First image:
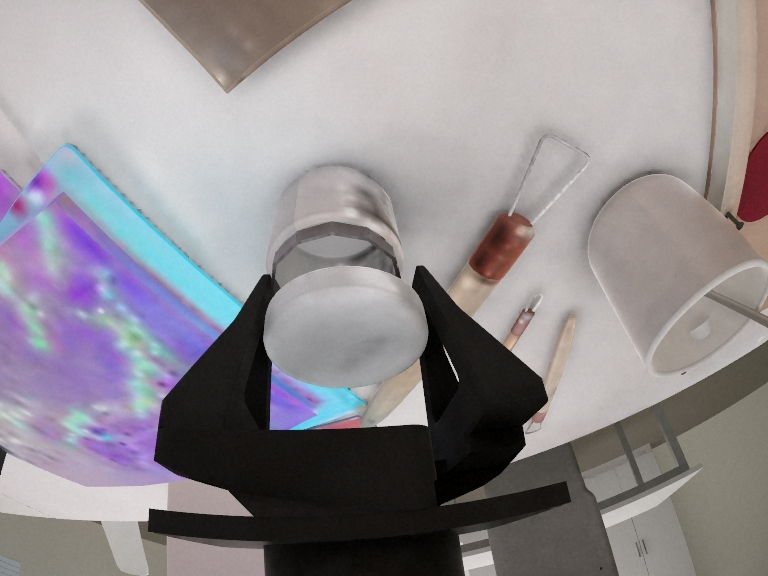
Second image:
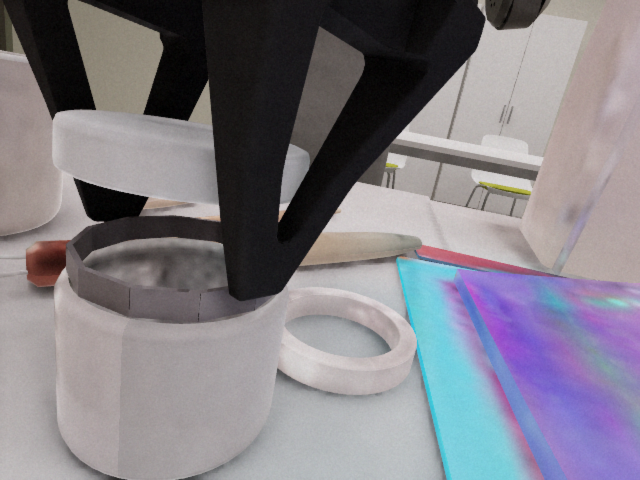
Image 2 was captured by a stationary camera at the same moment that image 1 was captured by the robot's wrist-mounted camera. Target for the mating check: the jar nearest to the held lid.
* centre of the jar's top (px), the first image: (335, 286)
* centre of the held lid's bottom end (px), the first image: (345, 325)
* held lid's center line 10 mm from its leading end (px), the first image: (346, 346)
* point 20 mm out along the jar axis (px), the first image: (337, 323)
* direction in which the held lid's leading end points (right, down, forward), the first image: [-0.11, -0.71, 0.69]
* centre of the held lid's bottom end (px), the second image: (190, 173)
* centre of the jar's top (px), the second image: (184, 246)
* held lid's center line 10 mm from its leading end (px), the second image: (193, 134)
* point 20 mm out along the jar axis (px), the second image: (190, 172)
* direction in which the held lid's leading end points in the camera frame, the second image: [-0.18, 0.94, 0.29]
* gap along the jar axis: 19.1 mm
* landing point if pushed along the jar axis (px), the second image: (184, 241)
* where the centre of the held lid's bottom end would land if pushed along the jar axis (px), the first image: (343, 289)
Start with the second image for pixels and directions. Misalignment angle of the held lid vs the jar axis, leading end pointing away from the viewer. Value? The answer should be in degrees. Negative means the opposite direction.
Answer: -1
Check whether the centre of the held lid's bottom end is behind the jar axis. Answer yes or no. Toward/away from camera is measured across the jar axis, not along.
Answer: yes
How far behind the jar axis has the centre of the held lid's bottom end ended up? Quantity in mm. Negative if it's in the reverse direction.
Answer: 3.8
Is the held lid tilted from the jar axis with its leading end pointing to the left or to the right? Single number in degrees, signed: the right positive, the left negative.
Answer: -1
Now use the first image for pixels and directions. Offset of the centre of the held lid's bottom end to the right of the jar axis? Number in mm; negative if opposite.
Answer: 3.1
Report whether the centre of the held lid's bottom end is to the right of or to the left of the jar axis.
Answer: right
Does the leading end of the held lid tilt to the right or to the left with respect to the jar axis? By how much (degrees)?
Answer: 0°
